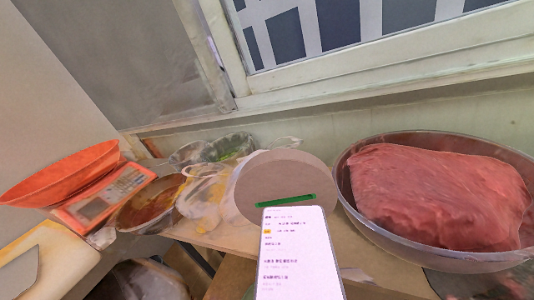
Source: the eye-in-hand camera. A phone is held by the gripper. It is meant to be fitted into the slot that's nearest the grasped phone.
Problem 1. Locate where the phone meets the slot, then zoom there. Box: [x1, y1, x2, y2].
[210, 130, 380, 300]
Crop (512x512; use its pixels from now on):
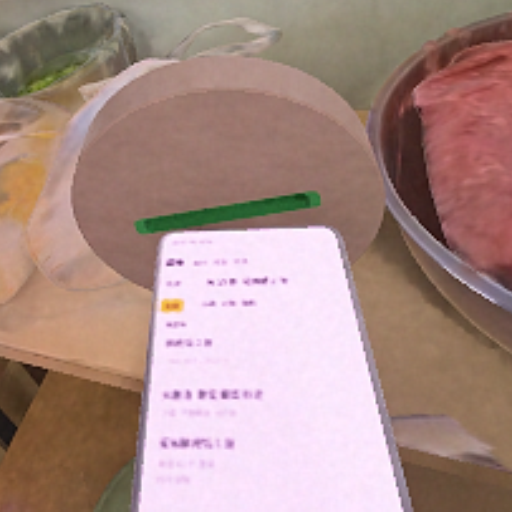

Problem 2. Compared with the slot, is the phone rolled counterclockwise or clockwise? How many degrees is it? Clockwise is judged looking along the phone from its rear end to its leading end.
Clockwise, 10 degrees

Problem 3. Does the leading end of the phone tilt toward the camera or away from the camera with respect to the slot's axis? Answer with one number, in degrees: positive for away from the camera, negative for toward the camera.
+1

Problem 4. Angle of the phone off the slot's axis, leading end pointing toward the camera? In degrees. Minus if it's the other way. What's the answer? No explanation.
-1

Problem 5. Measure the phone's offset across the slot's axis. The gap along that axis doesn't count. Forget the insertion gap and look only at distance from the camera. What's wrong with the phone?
Too close to the camera.

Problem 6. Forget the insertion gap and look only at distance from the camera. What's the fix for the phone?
Move it away from the camera.

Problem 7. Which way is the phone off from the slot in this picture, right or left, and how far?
Right, 10 mm

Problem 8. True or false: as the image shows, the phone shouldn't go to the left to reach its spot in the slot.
False

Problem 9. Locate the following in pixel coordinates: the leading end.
(247, 231)

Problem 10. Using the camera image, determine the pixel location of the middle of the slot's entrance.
(224, 213)

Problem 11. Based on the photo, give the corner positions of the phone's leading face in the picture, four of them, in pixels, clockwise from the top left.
(166, 229), (331, 222), (330, 233), (168, 239)

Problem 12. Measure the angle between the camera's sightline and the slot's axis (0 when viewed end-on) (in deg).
48 degrees

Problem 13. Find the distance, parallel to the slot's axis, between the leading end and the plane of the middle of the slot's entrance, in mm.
18 mm

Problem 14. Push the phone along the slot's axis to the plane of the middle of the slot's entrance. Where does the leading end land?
(245, 199)
